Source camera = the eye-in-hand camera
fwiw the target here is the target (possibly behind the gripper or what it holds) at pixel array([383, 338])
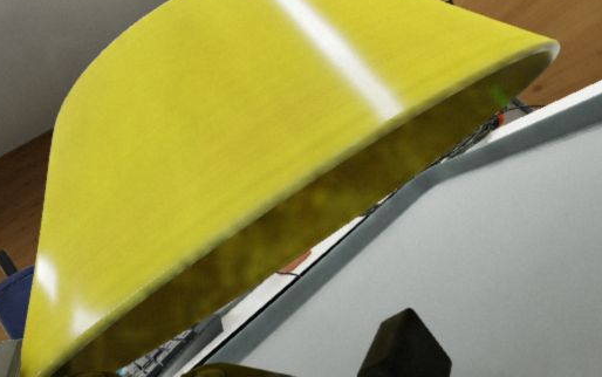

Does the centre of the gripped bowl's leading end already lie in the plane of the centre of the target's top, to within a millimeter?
No
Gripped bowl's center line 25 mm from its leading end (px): (280, 165)
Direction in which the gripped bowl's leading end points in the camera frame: [0.54, 0.78, -0.32]

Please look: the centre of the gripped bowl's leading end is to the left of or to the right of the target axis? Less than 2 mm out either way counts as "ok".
Right
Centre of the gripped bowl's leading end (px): (320, 228)

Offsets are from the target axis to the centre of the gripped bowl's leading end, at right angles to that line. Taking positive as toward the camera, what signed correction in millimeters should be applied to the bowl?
-3.6 mm

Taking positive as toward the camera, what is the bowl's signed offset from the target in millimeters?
+3.6 mm

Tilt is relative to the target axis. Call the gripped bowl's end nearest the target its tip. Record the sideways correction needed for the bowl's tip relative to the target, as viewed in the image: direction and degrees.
Right, 4°
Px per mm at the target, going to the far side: 1.1
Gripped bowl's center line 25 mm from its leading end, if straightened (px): (275, 167)
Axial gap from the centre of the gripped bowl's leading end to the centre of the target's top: 39.6 mm

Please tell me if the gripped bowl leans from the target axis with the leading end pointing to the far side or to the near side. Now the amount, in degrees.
Near side, 9°

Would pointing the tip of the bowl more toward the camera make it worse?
Yes
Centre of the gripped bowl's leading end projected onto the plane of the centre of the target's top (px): (396, 332)
